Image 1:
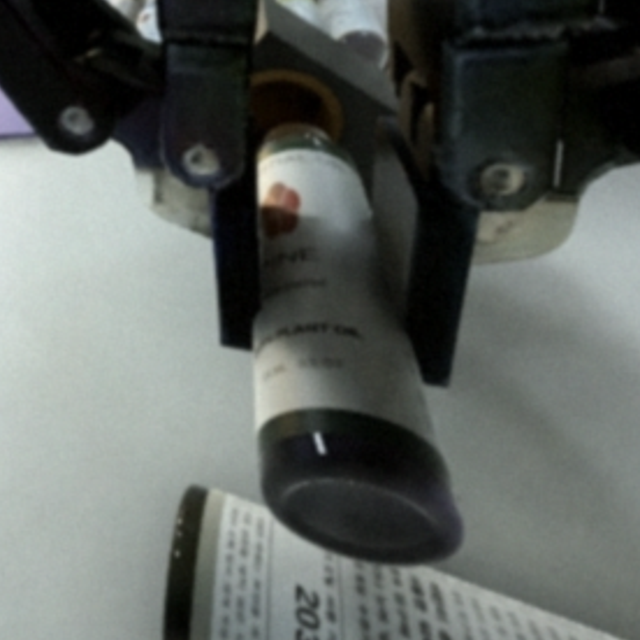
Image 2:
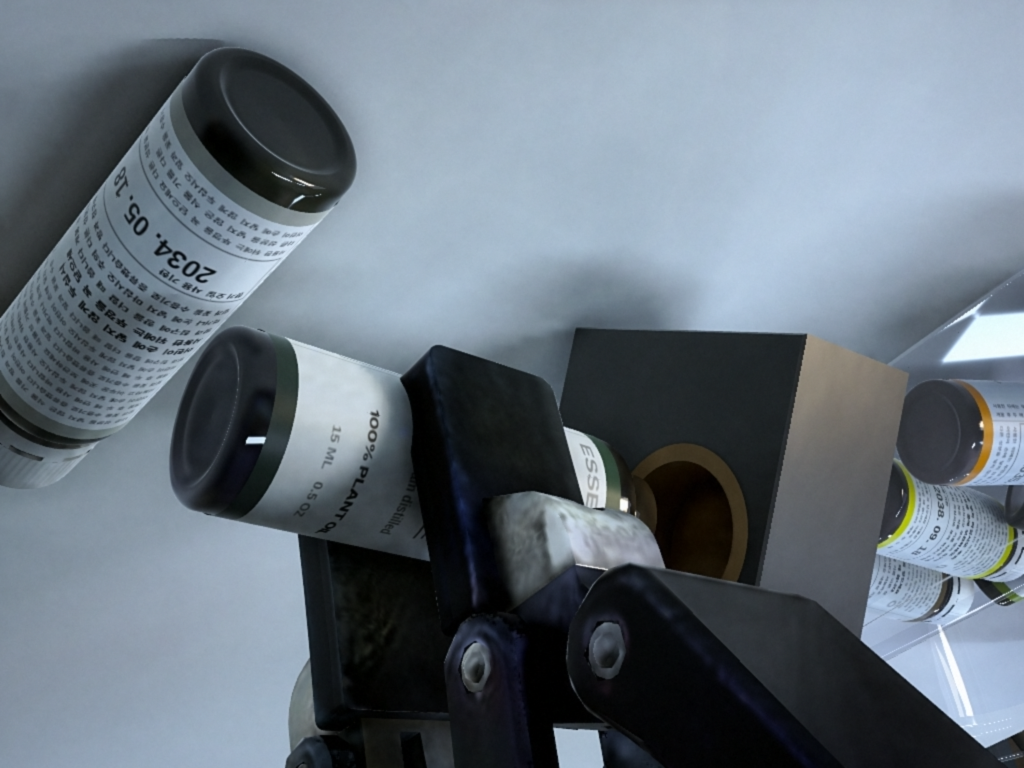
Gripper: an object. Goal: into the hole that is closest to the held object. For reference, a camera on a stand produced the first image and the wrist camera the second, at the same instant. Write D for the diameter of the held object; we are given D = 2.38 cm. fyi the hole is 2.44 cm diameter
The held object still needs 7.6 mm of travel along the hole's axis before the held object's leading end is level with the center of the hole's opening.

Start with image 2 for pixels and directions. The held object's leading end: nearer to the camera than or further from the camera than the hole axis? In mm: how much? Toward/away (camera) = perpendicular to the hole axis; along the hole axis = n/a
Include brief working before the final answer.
Image 2: leading end at x=620, y=523, hole at x=673, y=536
Image 1: leading end at x=296, y=148, hole at x=279, y=121
Let g be the gap along the axis, d the offset away from image 2's camera, and s the offset downward in image 2
s ≈ -0.4 mm
In image 2 it looks 8.4 mm out along the axis: 0.69 g + 0.72 d = 8.4
In image 1 it looks 2.9 mm across the axis (right is positive): 0.74 d + 0.68 s = 2.9
Solving: g = 7.7 mm, d = 4.3 mm
=> 4.3 mm further

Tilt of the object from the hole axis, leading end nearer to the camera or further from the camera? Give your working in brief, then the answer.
Leading end at x=620, y=523
50 mm back along its center line: x=347, y=450
If it were straight, that would be at x=348, y=471
The difference has a component of 6.0 px further from the camera
At about 3.69 px/mm, that's 6.0 / 3.69 = 1.6 mm
Its tail end leans asin(1.6 / 50) = 2° that way, so its leading end points nearer to the camera
=> nearer

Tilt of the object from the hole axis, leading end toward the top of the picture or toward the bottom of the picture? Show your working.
Leading end at x=620, y=523
50 mm back along its center line: x=347, y=450
If it were straight, that would be at x=348, y=471
The difference has a component of 20.5 px toward the top of the picture
At about 7.61 px/mm, that's 20.5 / 7.61 = 2.7 mm
Its tail end leans asin(2.7 / 50) = 3° that way, so its leading end points toward the bottom of the picture
=> down
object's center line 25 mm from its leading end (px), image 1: x=309, y=231
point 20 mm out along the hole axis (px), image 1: x=287, y=171
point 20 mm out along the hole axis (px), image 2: x=580, y=518
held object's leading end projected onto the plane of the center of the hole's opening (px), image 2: x=654, y=529
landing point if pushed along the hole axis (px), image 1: x=292, y=130

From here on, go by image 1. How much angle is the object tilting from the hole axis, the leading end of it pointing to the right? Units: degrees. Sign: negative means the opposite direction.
1

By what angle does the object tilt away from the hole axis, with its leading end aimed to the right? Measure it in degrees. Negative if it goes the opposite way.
1
